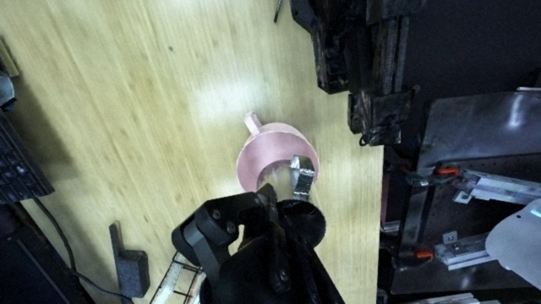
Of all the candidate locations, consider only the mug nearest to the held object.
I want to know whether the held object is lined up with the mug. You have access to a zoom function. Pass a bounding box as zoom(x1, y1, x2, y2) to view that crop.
zoom(210, 120, 350, 260)
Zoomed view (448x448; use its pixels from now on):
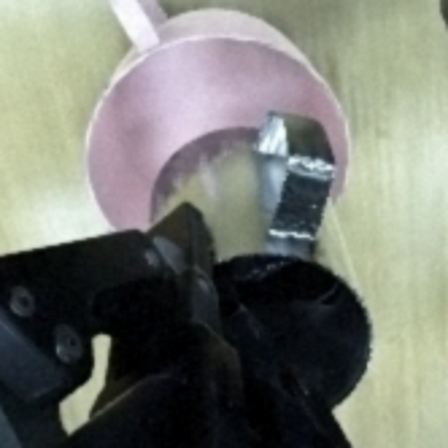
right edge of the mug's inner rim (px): [347, 148]
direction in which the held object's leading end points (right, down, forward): [-0.01, -0.34, 0.94]
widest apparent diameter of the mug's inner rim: 258 px
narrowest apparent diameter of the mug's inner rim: 232 px
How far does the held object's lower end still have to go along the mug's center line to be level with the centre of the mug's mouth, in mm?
Hard to tell at this size: probably 14 to 44 mm. A closer look would settle it.
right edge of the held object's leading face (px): [326, 196]
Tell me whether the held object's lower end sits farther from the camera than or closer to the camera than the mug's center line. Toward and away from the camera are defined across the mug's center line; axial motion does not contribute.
farther
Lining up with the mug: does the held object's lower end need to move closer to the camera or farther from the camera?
closer
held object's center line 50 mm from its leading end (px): [249, 278]
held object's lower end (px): [238, 206]
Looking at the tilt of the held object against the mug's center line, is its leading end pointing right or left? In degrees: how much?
0 degrees
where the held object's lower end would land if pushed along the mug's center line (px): [233, 175]
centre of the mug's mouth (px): [217, 164]
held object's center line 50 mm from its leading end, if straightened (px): [249, 279]
